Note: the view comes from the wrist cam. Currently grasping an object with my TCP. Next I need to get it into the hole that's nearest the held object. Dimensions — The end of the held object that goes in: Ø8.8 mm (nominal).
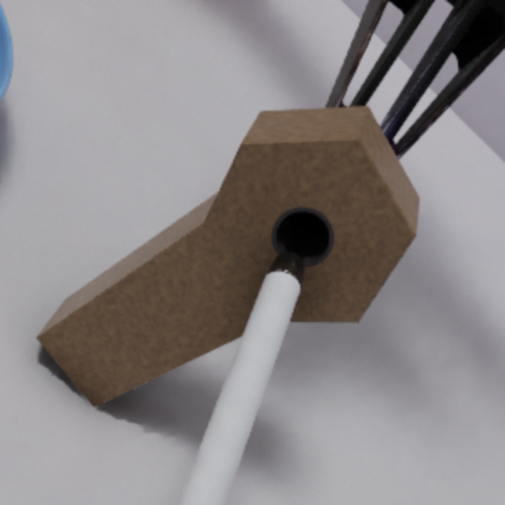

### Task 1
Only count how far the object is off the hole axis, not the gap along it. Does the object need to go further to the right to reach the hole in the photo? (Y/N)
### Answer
Y
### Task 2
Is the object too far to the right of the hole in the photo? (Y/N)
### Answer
N
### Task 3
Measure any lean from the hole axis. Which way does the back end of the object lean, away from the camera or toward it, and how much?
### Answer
Away from the camera, 20.6 degrees.
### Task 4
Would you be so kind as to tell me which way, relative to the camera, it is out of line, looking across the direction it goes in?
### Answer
Away from the camera
